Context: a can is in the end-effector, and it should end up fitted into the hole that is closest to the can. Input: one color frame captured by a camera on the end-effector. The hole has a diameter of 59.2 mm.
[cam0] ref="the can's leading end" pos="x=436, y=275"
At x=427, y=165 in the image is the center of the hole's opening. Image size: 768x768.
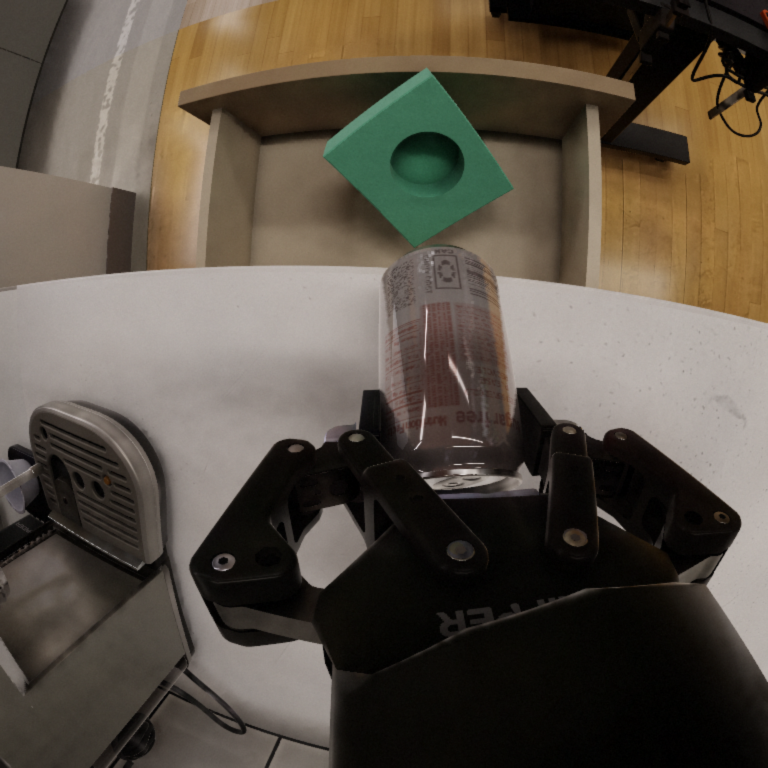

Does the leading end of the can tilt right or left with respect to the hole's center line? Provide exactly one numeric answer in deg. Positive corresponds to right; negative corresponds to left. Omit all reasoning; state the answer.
4
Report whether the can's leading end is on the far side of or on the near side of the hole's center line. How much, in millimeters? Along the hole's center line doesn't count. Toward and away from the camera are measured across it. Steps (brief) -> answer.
Leading end at x=436, y=275, hole at x=427, y=165
Gap along the axis ≈ 145.7 mm
Pushed straight in, it lands at x=414, y=163
Its miss has a component of 4.9 px to the near side
Scale that way ≈ 1.12 px/mm
Offset = 4.9 / 1.12 = 4.4 mm
=> 4.4 mm to the near side
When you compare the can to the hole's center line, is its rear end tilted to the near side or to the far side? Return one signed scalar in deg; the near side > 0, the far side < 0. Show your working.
If it were straight, the can would be seen about 39° from end-on
It's seen about 50° from end-on
Its rear end leans 50 - 39 = 11° to the far side, so its leading end points to the near side
=> -11
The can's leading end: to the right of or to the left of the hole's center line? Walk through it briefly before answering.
Leading end at x=436, y=275, hole at x=427, y=165
Gap along the axis ≈ 145.7 mm
Pushed straight in, it lands at x=414, y=163
Its miss has a component of 12.3 px left
Scale that way ≈ 1.27 px/mm
Offset = 12.3 / 1.27 = 9.7 mm
=> Left
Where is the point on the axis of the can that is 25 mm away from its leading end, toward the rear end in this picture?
x=441, y=316
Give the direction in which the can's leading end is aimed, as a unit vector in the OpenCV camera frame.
[0.00, -0.91, 0.42]
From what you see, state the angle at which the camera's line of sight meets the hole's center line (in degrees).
24
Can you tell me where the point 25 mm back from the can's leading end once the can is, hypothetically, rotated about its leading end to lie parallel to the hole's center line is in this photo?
x=442, y=309
